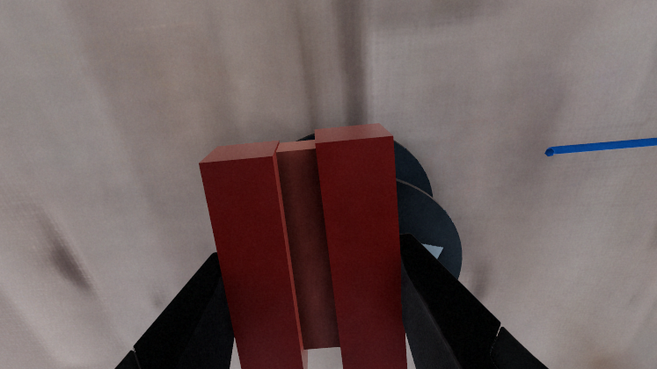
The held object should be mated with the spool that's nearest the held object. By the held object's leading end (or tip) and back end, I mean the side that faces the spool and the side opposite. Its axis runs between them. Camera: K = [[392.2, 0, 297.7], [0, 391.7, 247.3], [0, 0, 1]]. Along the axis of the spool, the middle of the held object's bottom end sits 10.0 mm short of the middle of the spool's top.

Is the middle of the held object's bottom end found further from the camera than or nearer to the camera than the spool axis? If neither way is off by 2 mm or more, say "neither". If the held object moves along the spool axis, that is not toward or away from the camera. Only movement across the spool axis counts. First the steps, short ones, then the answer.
Leading end at (308, 255), spool at (348, 276)
Gap along the axis ≈ 10.0 mm
Pushed straight on, it lands at (308, 235)
Its miss has a component of 43.4 px nearer to the camera
Scale that way ≈ 2.54 px/mm
Offset = 43.4 / 2.54 = 17.1 mm
Final answer: nearer

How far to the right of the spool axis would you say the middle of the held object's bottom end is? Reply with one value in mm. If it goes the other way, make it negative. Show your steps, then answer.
Leading end at (308, 255), spool at (348, 276)
Gap along the axis ≈ 10.0 mm
Pushed straight on, it lands at (308, 235)
Its miss has a component of 36.8 px to the left
Scale that way ≈ 3.23 px/mm
Offset = 36.8 / 3.23 = 11.4 mm
Final answer: -11.4

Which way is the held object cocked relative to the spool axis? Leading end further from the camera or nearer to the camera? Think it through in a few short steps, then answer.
If it were straight, the held object would be seen about 38° from end-on
It's seen about 26° from end-on
Its back end leans 38 - 26 = 12° nearer to the camera, so its leading end points further from the camera
Final answer: further

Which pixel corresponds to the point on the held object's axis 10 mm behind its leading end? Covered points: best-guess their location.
(308, 273)

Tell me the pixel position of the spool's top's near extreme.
(344, 175)

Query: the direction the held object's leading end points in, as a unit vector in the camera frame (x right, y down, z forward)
[0.03, -0.43, 0.90]

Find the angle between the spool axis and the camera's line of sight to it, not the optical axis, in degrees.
41

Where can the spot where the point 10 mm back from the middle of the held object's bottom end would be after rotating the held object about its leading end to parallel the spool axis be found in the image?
(308, 279)
